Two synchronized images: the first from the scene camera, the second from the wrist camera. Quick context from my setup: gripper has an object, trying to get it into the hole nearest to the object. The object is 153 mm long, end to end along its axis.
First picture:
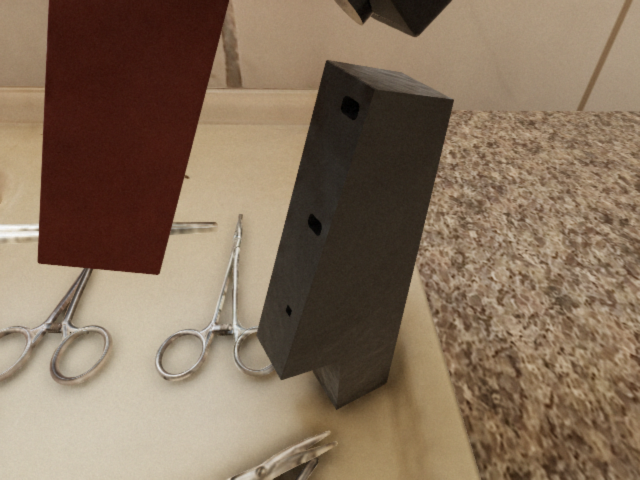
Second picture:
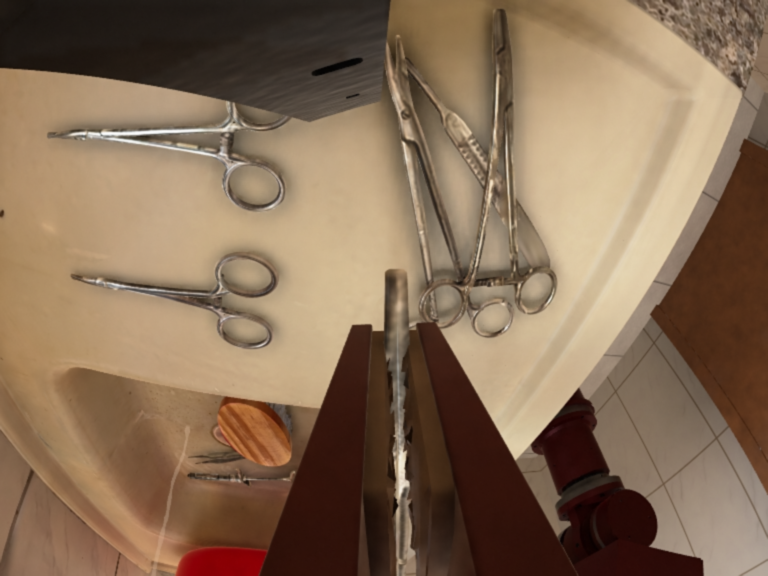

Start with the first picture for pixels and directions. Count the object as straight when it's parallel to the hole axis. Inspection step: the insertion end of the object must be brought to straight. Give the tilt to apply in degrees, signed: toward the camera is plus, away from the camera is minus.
-15°
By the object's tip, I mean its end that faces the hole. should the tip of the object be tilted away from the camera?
yes
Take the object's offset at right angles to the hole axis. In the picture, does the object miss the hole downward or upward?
It misses upward in the picture.
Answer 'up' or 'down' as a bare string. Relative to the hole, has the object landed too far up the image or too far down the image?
up
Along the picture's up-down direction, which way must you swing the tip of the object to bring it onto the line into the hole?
Upward
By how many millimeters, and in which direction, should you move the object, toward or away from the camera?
1.4 mm away from the camera
